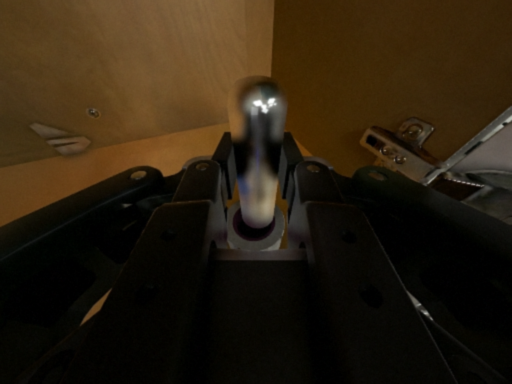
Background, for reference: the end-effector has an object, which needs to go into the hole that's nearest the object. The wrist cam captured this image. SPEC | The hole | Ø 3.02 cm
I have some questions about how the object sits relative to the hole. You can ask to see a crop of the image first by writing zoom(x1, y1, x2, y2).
zoom(140, 110, 340, 310)
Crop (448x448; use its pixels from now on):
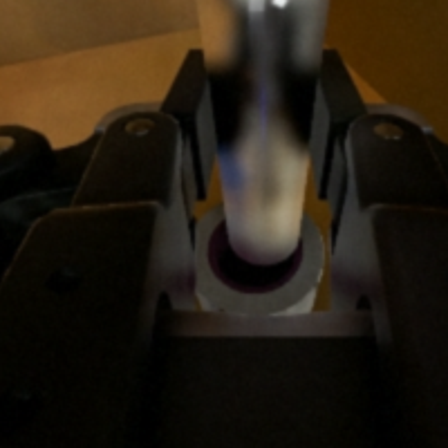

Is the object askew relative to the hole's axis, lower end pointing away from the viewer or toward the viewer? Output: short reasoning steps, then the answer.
Lower end at x=263, y=236
50 mm back along its center line: x=263, y=128
If it were straight, that would be at x=262, y=136
The difference has a component of 8.2 px away from the viewer
At about 2.57 px/mm, that's 8.2 / 2.57 = 3.2 mm
Its upper end leans asin(3.2 / 50) = 4° that way, so its lower end points toward the viewer
=> Toward

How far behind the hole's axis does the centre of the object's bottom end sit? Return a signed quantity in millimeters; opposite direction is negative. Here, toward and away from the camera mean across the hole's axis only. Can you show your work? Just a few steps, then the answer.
Lower end at x=263, y=236, hole at x=255, y=247
Gap along the axis ≈ 1.1 mm
Pushed straight in, it lands at x=263, y=237
Its miss has a component of 9.2 px away from the viewer
Scale that way ≈ 2.37 px/mm
Offset = 9.2 / 2.37 = 3.9 mm
=> 3.9
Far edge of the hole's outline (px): x=254, y=213
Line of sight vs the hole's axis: 29 degrees
